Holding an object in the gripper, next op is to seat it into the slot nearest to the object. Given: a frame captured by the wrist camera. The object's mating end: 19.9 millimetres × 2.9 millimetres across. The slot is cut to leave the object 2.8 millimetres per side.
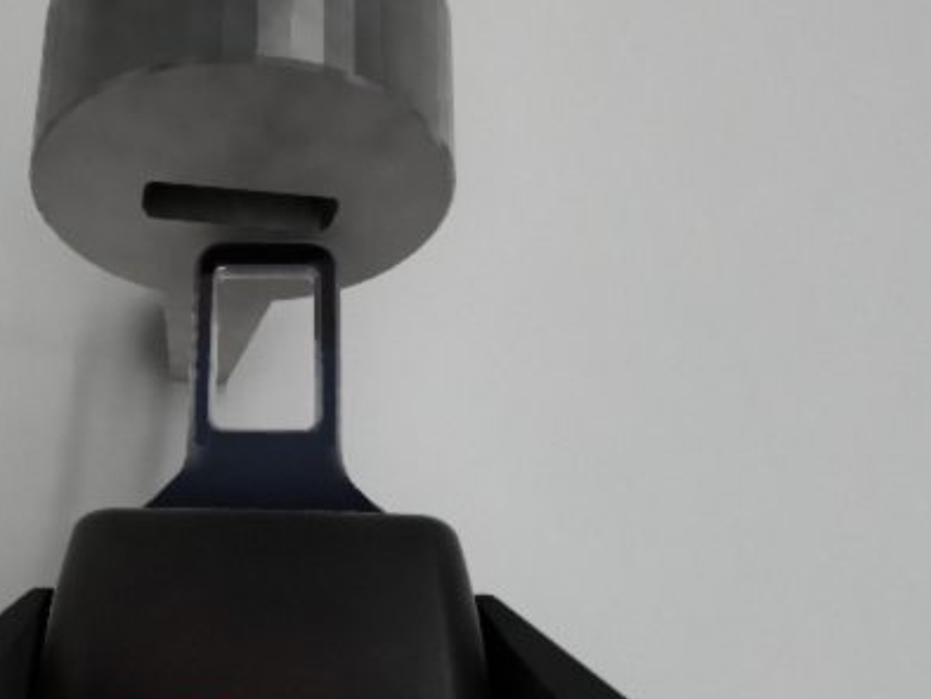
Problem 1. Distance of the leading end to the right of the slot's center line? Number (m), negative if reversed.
0.004
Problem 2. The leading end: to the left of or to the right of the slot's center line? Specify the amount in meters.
right, 0.004 m
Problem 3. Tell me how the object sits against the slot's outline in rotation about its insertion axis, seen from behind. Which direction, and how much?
Counterclockwise, 8.2 degrees
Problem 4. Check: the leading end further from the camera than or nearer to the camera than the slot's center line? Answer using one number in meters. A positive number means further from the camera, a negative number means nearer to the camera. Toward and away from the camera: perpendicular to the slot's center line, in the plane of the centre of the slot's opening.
0.007
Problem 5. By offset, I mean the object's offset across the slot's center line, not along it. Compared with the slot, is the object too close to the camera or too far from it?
Too far
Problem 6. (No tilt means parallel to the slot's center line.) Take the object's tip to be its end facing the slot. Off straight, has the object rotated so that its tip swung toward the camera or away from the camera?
Away from the camera
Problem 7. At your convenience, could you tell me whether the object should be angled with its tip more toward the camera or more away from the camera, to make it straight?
Toward
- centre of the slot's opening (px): (239, 208)
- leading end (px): (267, 244)
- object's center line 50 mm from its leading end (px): (261, 598)
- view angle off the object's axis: 57.0°
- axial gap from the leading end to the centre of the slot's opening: 0.001 m
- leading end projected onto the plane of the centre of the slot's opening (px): (267, 238)
